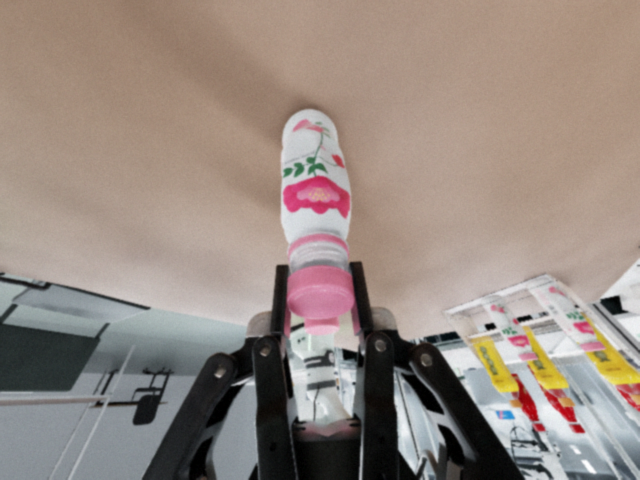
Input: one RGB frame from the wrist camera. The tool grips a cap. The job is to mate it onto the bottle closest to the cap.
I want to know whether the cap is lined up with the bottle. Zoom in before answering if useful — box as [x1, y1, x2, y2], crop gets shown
[270, 230, 380, 340]
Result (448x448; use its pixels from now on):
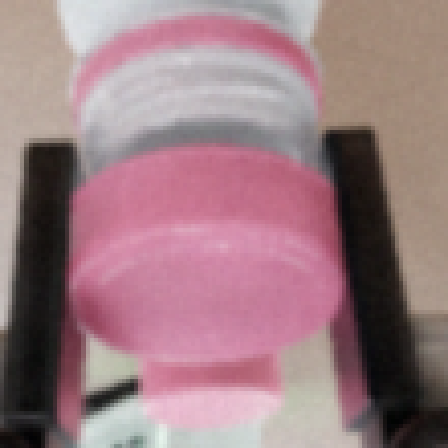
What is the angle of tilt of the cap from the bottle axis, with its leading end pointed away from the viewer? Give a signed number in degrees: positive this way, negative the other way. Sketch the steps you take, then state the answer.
If it were straight, the cap would be seen about 64° from end-on
It's seen about 58° from end-on
Its tail end leans 64 - 58 = 6° toward the viewer, so its leading end points away from the viewer
=> 6
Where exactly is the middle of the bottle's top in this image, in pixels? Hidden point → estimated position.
(202, 177)
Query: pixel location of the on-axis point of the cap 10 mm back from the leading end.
(206, 292)
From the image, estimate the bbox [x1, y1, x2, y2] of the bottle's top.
[89, 113, 315, 229]
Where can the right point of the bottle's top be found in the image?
(315, 169)
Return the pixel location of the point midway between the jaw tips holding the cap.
(199, 155)
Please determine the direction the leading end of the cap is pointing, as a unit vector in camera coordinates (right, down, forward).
[-0.04, -0.70, 0.71]
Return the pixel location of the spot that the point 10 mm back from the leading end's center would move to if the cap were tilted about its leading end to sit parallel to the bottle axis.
(208, 295)
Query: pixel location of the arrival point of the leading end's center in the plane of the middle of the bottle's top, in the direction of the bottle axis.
(199, 176)
